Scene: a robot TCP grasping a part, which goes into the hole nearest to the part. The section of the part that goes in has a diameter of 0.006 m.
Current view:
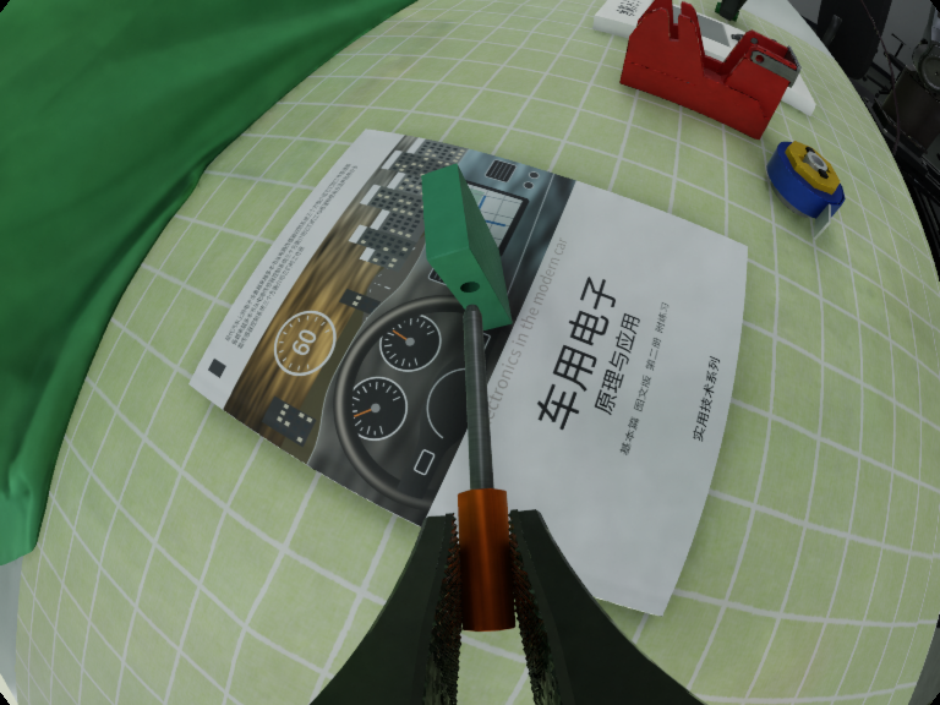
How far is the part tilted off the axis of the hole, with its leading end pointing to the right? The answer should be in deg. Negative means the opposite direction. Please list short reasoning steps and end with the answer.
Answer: Leading end at (472, 308)
50 mm back along its center line: (480, 457)
If it were straight, that would be at (492, 464)
The difference has a component of 10.4 px to the left
At about 3.7 px/mm, that's 10.4 / 3.7 = 2.8 mm
Its tail end leans asin(2.8 / 50) = 3° that way, so its leading end points to the right
Answer: +3
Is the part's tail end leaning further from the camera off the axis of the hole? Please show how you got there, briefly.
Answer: If it were straight, the part would be seen about 61° from end-on
It's seen about 50° from end-on
Its tail end leans 61 - 50 = 11° nearer to the camera, so its leading end points further from the camera
Answer: No
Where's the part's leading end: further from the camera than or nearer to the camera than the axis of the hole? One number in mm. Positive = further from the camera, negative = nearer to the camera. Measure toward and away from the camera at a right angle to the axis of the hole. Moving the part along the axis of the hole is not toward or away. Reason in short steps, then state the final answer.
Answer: Leading end at (472, 308), hole at (470, 287)
Gap along the axis ≈ 9.1 mm
Pushed straight in, it lands at (469, 284)
Its miss has a component of 2.7 px nearer to the camera
Scale that way ≈ 1.57 px/mm
Offset = 2.7 / 1.57 = 1.7 mm
Answer: -1.7
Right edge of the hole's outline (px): (479, 286)
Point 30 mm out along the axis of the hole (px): (481, 370)
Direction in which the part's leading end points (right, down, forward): [-0.04, -0.83, 0.56]
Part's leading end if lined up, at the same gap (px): (473, 310)
